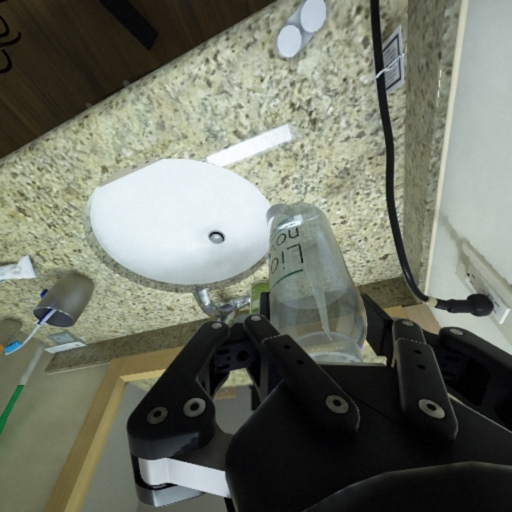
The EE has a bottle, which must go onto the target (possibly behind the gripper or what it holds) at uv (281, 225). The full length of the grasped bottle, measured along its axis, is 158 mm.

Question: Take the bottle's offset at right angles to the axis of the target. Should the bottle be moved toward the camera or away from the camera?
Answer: away from the camera
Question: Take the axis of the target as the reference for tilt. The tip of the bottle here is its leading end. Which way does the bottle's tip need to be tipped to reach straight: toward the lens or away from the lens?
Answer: Toward the lens, by 6°.
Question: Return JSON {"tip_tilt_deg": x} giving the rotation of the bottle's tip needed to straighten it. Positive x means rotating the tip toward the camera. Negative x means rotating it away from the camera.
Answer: {"tip_tilt_deg": 6}
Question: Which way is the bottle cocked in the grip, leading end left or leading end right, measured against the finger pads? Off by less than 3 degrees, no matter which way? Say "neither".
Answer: neither
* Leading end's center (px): (298, 226)
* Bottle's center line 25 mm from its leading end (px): (301, 241)
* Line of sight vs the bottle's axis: 32 degrees
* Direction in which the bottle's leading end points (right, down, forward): [0.04, -0.62, 0.78]
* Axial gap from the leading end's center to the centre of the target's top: 37 mm
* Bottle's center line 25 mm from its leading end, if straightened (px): (301, 243)
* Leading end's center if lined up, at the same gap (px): (283, 246)
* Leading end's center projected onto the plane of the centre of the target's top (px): (294, 206)
